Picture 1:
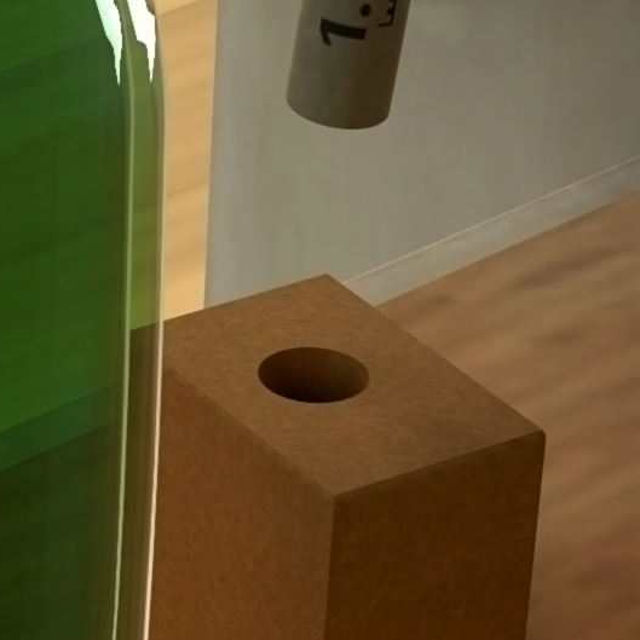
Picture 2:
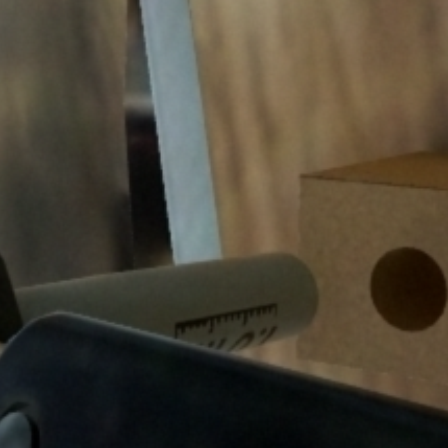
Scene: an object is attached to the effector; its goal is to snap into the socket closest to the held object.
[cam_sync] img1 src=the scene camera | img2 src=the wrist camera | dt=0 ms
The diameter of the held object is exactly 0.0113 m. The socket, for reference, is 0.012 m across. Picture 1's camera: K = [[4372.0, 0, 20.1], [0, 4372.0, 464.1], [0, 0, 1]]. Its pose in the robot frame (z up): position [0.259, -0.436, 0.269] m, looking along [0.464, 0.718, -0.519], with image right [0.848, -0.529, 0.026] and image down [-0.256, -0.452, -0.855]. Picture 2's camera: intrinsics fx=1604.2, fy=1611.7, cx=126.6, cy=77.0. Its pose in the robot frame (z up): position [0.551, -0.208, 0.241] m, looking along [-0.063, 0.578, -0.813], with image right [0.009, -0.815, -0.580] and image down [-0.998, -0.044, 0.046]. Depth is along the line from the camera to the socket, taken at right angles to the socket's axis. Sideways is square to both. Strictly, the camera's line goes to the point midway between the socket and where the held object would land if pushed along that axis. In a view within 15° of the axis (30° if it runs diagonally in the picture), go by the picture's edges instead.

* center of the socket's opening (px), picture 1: [313, 374]
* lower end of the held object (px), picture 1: [337, 105]
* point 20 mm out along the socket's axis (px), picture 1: [325, 210]
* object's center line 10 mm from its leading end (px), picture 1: [352, 20]
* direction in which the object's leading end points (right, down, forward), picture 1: [-0.13, 0.84, 0.52]
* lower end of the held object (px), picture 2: [279, 295]
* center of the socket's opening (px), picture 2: [408, 289]
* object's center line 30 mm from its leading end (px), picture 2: [159, 317]
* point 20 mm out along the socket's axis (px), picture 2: [341, 312]
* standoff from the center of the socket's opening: 30 mm
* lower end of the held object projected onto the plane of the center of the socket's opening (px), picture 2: [384, 262]
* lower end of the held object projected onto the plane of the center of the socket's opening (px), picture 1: [319, 352]
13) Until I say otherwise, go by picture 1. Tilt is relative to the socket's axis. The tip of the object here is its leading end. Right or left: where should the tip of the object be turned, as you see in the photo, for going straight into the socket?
right
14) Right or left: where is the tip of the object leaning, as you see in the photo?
left
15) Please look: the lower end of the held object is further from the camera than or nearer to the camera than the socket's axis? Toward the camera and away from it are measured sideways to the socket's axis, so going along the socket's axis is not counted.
further
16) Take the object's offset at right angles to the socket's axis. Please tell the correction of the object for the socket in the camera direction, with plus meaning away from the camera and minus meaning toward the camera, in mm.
-5 mm
